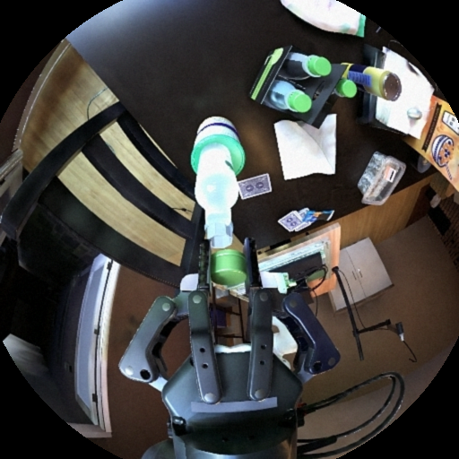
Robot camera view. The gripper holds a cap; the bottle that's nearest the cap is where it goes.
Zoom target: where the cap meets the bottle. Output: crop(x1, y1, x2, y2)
crop(180, 200, 280, 300)
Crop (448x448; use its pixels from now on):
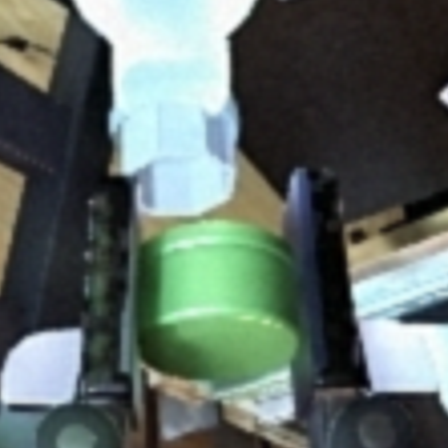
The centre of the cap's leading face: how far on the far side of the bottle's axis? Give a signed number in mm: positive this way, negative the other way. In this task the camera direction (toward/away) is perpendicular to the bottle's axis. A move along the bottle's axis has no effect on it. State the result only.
-4.8
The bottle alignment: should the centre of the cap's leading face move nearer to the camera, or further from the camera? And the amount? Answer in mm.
further, 4.8 mm
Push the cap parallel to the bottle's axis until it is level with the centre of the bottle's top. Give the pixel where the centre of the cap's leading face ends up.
(205, 167)
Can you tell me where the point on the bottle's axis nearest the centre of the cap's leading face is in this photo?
(185, 281)
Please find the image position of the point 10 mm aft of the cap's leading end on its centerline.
(216, 318)
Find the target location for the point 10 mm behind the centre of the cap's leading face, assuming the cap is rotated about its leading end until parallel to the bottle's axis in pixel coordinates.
(219, 318)
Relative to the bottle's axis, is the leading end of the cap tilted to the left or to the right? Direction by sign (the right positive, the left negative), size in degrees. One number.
3
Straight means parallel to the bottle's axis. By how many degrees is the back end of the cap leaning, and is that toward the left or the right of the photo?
3°, toward the left.
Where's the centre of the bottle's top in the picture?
(178, 185)
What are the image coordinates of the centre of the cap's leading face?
(214, 265)
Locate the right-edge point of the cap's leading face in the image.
(296, 262)
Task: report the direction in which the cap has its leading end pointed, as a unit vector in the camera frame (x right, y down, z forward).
[-0.03, -0.76, 0.65]
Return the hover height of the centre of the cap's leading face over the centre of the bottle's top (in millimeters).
20.9 mm
